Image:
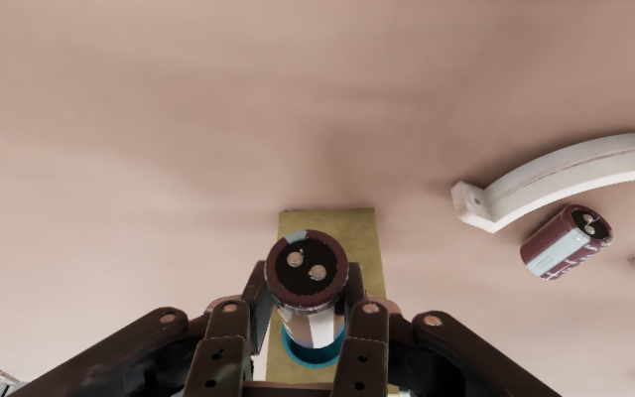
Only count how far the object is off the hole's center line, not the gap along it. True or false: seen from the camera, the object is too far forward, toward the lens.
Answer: False
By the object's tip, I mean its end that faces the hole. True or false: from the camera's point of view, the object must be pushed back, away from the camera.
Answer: False
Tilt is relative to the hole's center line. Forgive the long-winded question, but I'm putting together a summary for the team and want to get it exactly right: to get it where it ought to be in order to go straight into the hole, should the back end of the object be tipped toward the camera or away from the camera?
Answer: Away
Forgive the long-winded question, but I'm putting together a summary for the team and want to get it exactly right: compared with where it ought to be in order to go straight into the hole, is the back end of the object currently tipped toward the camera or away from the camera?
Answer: Toward
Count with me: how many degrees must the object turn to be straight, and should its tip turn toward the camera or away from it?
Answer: 6 degrees, toward the camera.
